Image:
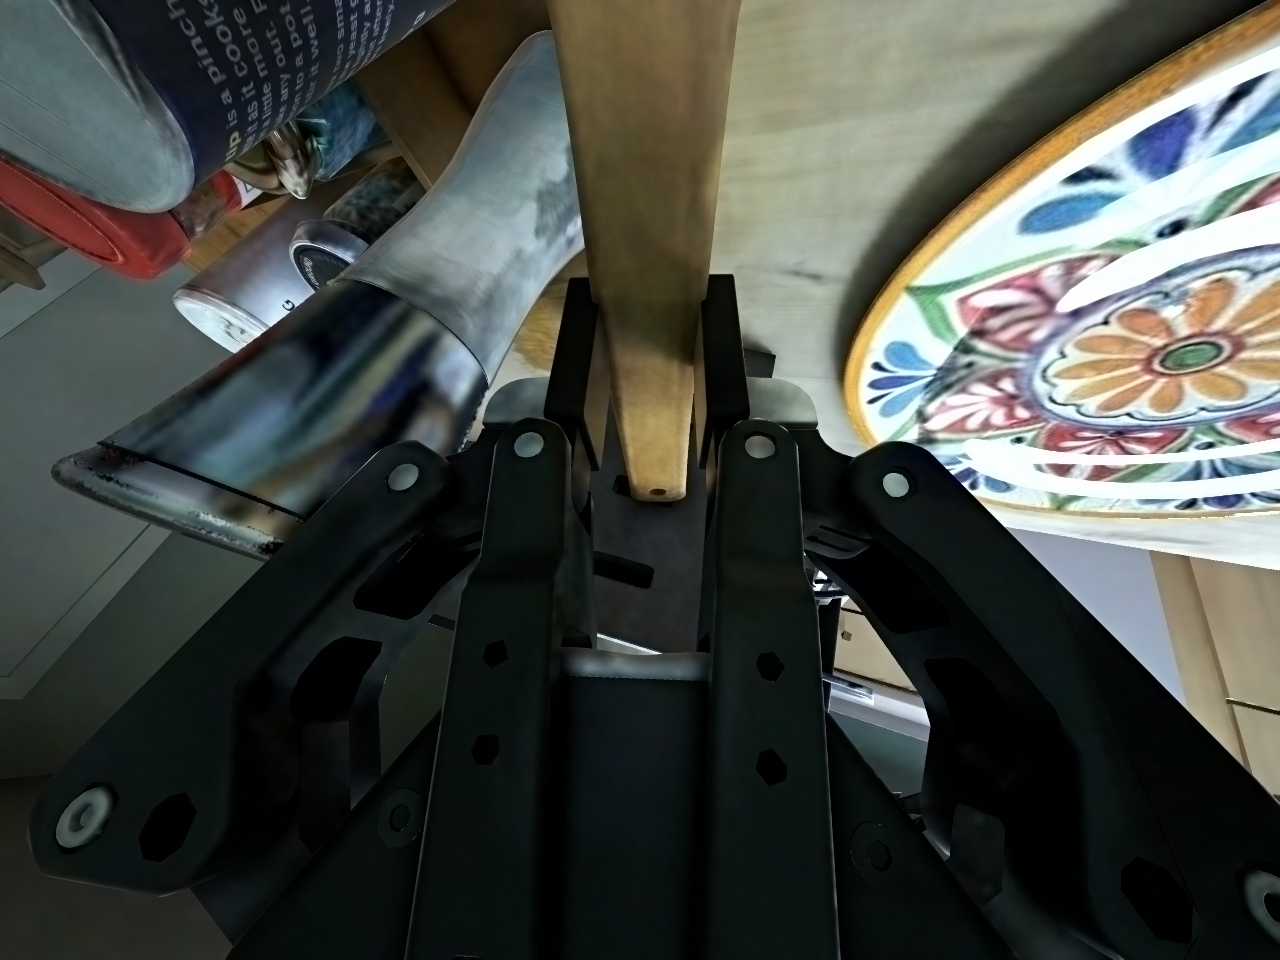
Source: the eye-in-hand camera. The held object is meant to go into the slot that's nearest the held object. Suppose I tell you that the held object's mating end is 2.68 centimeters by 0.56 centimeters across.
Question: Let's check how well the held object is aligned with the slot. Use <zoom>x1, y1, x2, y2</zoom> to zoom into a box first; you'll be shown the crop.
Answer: <zoom>580, 370, 770, 560</zoom>
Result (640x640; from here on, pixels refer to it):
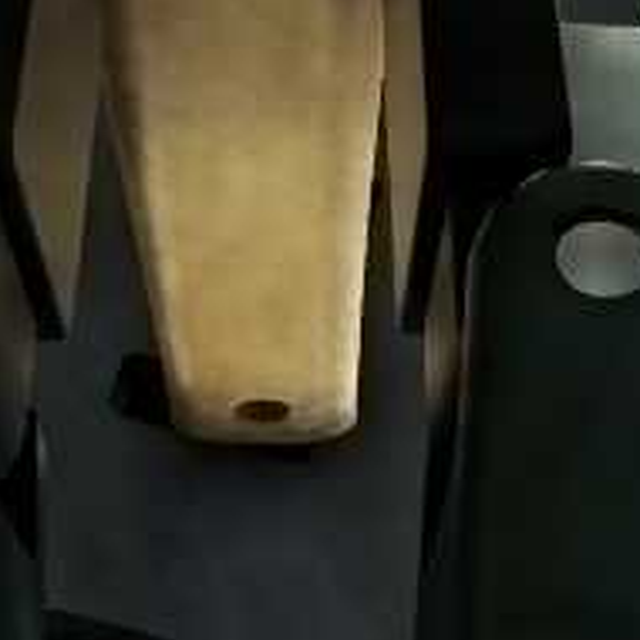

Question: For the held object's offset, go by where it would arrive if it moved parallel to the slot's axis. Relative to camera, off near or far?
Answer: Near

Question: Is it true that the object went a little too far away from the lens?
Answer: No

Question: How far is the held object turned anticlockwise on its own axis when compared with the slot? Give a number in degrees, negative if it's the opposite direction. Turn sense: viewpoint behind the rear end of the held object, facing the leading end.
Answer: 15

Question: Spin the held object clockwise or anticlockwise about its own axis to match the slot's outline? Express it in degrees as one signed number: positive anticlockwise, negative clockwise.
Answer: -15

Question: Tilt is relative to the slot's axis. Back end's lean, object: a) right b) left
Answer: b

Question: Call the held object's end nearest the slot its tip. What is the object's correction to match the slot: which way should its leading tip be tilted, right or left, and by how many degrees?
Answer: Left, 4 degrees

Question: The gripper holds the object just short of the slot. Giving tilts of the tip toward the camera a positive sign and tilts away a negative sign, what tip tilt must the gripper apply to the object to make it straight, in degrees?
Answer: +4°

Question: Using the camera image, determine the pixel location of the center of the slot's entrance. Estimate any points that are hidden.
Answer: (214, 406)

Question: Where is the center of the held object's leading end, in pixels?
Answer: (264, 426)

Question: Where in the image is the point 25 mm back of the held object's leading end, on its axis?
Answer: (262, 365)

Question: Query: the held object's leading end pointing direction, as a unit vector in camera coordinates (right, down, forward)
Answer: [0.05, 0.37, 0.93]

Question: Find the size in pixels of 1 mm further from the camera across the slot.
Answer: 5.9

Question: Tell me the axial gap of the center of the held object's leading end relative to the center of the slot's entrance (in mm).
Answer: 2.2

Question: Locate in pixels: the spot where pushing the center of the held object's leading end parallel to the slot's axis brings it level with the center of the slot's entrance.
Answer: (263, 432)

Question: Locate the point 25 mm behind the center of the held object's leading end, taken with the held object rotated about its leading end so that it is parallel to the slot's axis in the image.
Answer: (275, 355)
